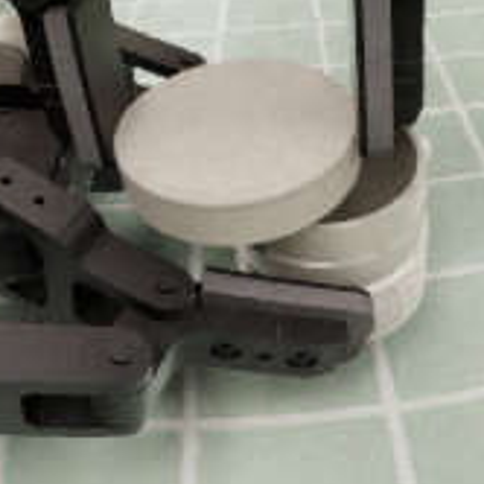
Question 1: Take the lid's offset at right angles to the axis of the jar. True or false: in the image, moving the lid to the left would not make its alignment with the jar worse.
False
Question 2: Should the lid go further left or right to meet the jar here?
right
